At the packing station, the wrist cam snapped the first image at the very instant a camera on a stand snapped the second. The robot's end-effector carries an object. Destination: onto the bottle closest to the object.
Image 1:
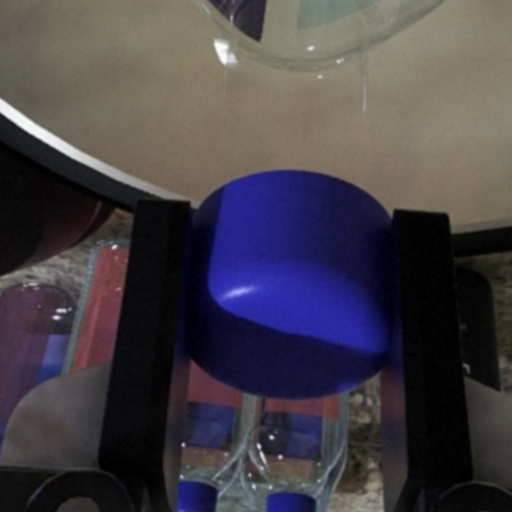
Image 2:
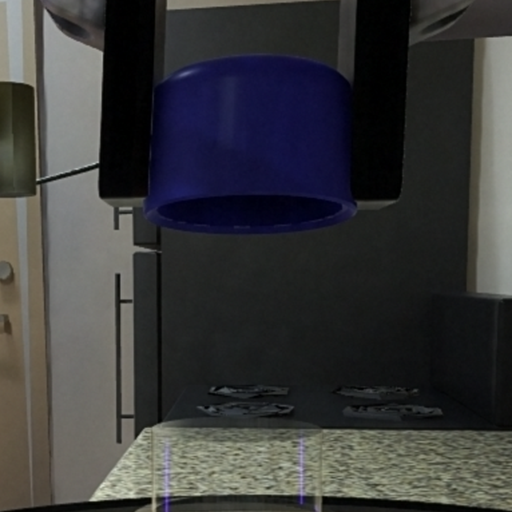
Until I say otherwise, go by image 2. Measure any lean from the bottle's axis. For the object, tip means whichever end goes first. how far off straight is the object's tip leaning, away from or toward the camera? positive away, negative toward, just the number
-7.6°
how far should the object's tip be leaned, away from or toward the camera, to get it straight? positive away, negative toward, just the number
+7.6°
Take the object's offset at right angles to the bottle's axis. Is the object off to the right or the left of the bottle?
It's off to the right.
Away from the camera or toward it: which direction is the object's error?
Away from the camera.
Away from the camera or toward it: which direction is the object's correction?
Toward the camera.
